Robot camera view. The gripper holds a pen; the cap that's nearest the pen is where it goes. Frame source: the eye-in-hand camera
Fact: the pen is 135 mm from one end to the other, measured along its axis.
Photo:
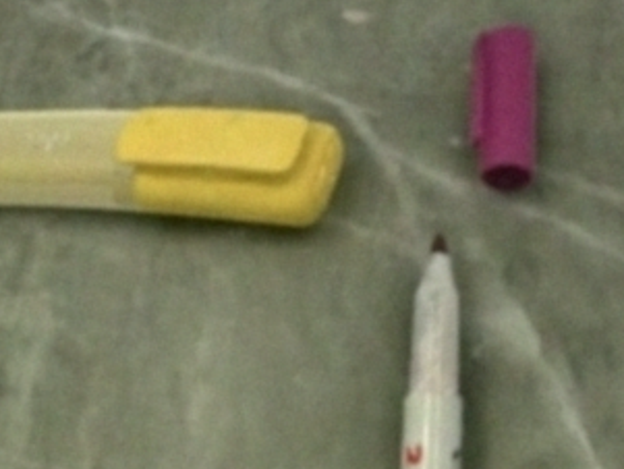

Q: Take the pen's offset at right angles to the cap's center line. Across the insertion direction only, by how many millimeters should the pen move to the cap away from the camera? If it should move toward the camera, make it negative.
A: +4.2 mm
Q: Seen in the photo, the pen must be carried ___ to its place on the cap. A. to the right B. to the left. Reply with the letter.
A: A
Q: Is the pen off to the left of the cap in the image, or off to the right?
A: It's off to the left.
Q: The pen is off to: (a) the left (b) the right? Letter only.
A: a
